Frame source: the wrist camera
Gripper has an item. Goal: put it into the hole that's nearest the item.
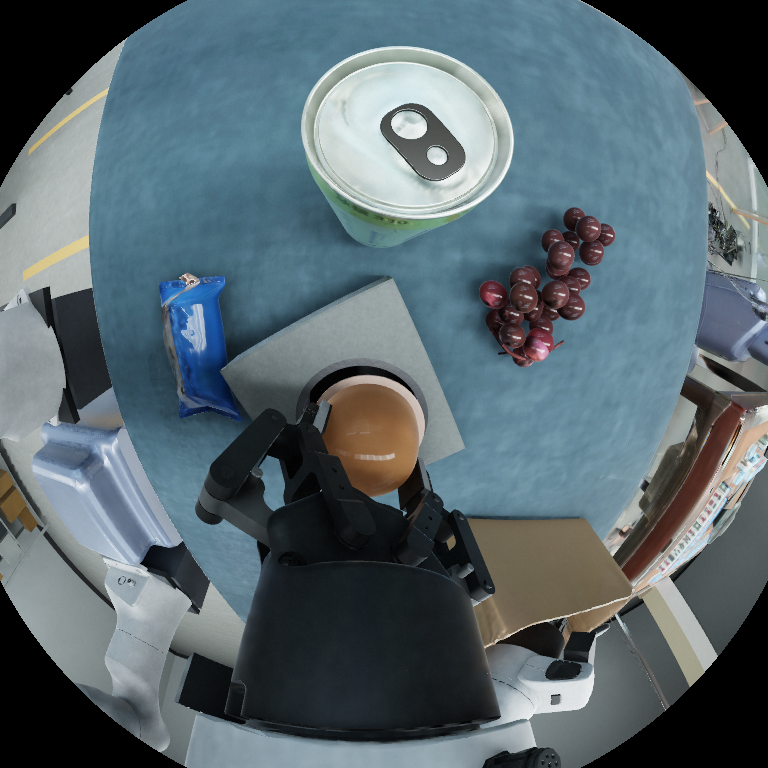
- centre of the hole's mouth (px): (361, 421)
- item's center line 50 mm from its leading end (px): (367, 471)
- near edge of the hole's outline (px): (360, 365)
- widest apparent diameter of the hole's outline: 118 px
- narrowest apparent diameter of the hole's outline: 102 px
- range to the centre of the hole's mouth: 21.4 cm
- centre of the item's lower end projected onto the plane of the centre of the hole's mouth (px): (367, 425)

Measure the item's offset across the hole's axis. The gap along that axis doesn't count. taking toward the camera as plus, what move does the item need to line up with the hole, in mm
+3 mm

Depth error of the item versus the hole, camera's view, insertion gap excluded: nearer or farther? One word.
farther

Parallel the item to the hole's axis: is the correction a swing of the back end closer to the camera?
no

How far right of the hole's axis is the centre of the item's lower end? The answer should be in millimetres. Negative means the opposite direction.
4
